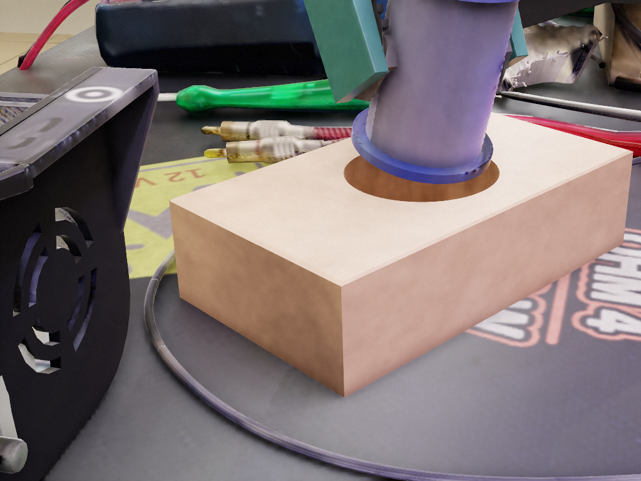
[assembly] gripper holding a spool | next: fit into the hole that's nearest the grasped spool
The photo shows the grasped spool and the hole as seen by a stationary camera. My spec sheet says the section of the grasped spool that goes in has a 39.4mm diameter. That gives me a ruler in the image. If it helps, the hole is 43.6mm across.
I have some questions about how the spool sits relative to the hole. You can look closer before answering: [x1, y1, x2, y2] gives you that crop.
[230, 0, 590, 360]
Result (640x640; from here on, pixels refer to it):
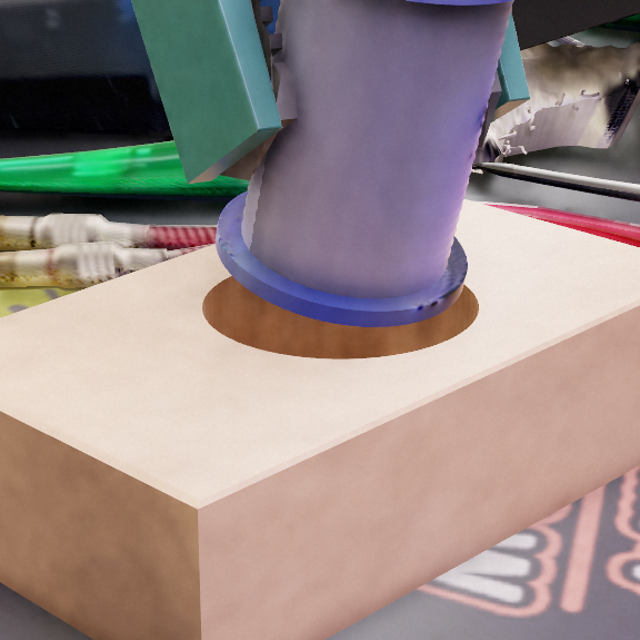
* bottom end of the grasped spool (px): (339, 255)
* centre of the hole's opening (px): (339, 303)
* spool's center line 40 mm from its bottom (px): (393, 15)
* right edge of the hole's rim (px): (479, 303)
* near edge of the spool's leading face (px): (334, 323)
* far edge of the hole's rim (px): (339, 255)
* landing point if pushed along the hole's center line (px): (339, 303)
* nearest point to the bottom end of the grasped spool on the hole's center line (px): (339, 255)
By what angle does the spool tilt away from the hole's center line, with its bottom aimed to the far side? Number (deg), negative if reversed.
10
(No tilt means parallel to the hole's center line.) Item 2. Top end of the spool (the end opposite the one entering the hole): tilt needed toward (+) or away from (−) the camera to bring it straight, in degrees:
-10°
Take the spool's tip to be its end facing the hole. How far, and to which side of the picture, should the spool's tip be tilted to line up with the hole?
10° to the right
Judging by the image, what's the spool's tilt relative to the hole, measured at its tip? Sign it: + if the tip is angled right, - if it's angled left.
-10°
